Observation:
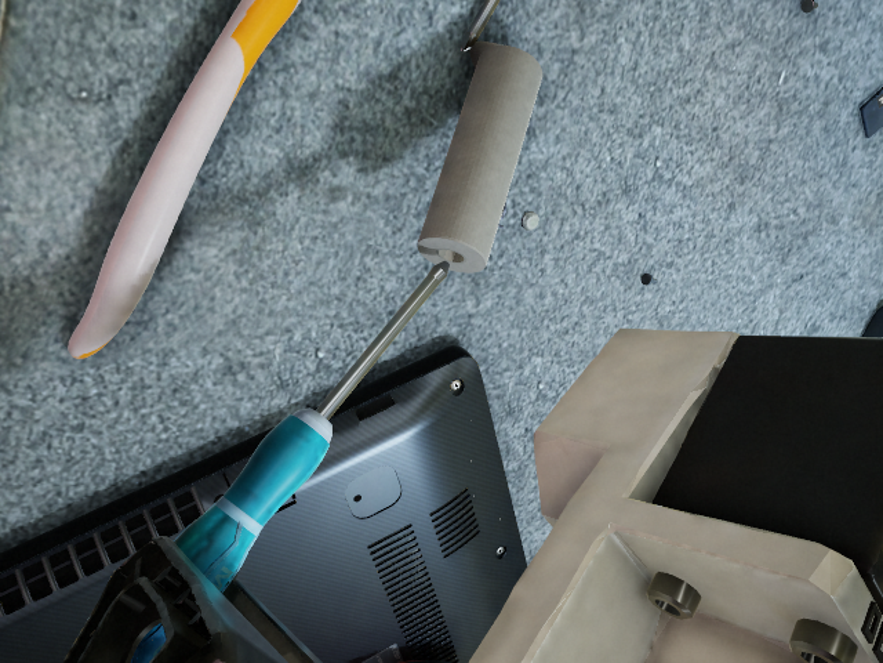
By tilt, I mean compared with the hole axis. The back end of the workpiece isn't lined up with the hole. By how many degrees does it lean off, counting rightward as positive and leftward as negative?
-19°
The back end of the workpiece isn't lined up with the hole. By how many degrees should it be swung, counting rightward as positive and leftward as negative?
+19°
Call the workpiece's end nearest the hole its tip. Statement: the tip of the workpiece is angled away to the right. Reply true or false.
true
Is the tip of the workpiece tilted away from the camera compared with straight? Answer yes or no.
yes
